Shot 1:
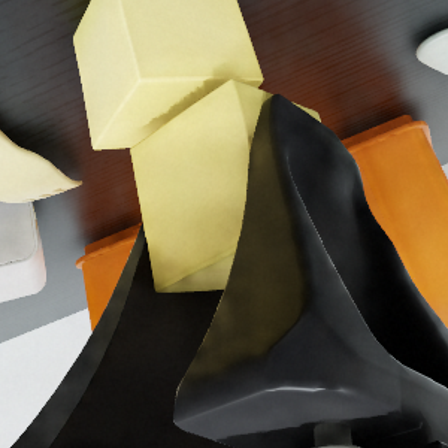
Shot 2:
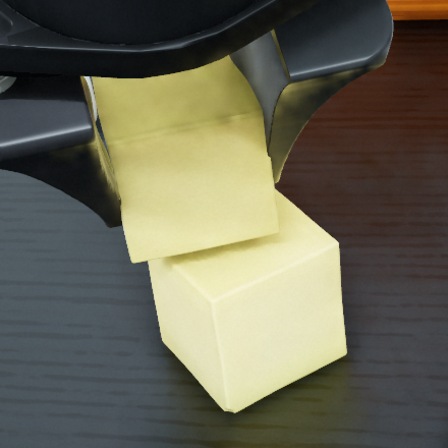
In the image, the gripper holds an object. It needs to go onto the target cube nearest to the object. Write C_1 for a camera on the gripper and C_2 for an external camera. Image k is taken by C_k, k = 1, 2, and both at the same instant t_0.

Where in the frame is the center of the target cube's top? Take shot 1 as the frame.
(178, 117)

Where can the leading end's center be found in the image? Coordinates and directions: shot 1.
(225, 128)

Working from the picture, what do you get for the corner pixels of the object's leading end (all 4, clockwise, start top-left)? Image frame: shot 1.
(128, 147), (230, 76), (318, 110), (222, 170)

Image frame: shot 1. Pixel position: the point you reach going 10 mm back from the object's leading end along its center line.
(235, 165)

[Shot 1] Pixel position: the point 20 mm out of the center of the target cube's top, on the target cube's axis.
(198, 191)

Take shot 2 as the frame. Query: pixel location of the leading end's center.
(194, 203)

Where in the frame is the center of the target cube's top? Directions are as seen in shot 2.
(237, 234)

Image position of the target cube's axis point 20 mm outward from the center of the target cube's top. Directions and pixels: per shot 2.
(227, 164)

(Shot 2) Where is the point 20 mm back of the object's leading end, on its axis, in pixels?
(182, 136)

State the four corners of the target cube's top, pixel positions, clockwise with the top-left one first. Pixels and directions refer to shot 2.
(139, 229), (261, 174), (340, 240), (210, 303)

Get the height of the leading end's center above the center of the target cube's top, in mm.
6.8

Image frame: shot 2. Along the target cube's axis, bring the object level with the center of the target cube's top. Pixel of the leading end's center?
(198, 226)

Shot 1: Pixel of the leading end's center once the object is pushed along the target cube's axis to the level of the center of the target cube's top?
(218, 105)

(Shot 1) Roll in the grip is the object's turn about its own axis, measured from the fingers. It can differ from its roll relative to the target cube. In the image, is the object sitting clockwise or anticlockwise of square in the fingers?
clockwise

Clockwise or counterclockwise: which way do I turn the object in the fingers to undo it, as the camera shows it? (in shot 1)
counterclockwise

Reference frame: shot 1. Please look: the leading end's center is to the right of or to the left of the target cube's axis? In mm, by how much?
10.5 mm right

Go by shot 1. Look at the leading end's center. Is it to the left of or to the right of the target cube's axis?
right

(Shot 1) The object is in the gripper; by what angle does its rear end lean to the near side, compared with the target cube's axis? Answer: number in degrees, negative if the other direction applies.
4

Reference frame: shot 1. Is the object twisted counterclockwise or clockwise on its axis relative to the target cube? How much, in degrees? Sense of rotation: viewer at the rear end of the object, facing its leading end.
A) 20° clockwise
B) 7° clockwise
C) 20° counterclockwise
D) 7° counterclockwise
A

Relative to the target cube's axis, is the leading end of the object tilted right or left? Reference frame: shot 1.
right

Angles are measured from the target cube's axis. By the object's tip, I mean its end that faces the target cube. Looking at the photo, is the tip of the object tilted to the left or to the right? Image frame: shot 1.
To the right.

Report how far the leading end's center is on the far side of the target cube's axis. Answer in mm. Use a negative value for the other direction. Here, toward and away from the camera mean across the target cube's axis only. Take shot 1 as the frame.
-0.1

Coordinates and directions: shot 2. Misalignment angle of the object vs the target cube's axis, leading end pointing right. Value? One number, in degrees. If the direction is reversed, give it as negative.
0
